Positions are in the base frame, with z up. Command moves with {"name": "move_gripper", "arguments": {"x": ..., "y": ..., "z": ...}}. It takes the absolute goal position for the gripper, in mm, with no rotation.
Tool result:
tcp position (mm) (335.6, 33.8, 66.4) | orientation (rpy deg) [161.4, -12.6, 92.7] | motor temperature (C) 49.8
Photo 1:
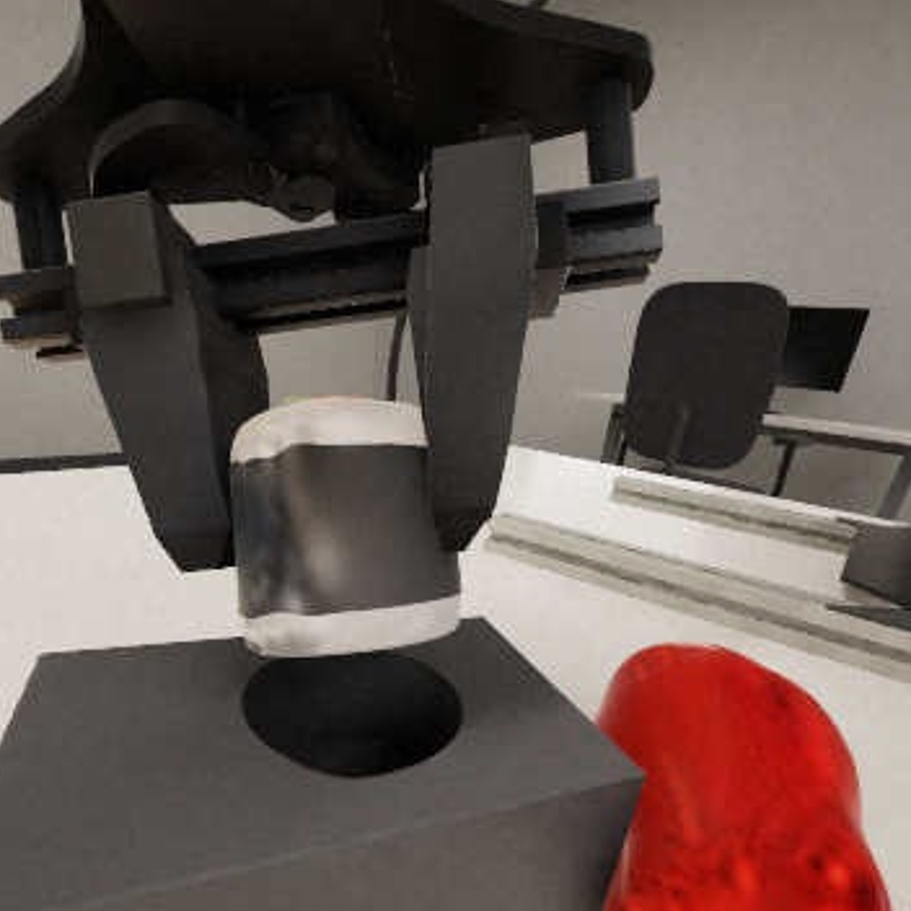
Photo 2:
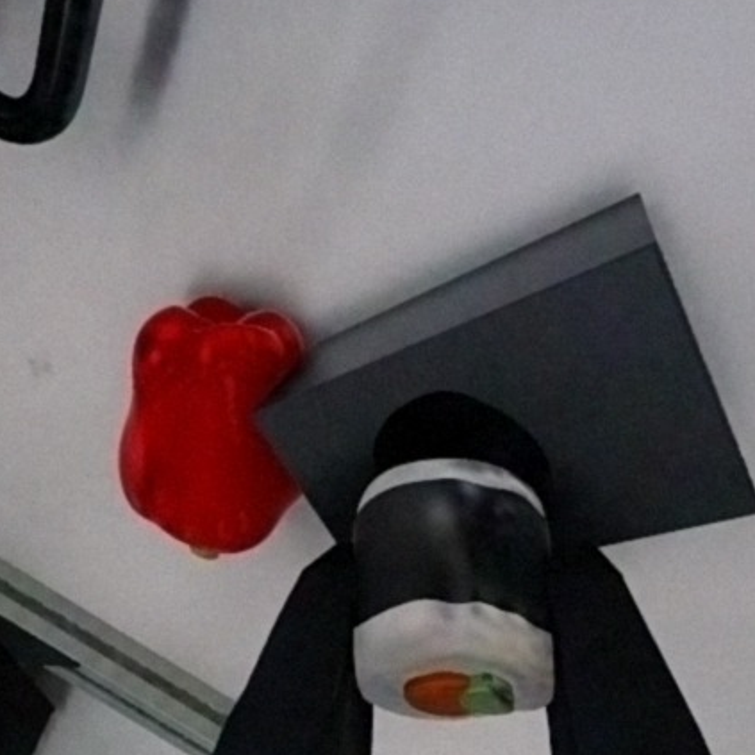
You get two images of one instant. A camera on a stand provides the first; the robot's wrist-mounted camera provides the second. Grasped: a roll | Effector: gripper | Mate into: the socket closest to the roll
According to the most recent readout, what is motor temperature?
49.8 C

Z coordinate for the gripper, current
66.4

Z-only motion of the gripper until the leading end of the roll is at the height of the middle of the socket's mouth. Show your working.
Now at (335.6, 33.8, 66.4)
Move by (0.0, 0.0, -12.3)
x: 335.6 + 0.0 = 335.6
y: 33.8 + 0.0 = 33.8
z: 66.4 - 12.3 = 54.1
Answer: {"name": "move_gripper", "arguments": {"x": 335.6, "y": 33.8, "z": 54.1}}
